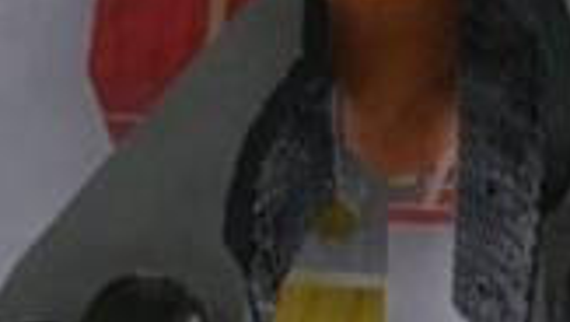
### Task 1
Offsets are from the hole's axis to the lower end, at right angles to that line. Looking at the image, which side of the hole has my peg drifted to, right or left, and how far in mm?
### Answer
Right, 8 mm
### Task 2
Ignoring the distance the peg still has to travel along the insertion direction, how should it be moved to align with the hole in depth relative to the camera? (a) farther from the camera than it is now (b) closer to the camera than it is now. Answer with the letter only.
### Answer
b
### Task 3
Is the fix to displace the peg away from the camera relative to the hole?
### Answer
No
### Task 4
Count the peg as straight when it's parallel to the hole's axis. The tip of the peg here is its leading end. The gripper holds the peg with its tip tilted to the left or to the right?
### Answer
The tip is tilted to the right.
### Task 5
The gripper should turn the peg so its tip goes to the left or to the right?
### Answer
So the tip goes to the left.
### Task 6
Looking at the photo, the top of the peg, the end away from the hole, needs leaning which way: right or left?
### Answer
right
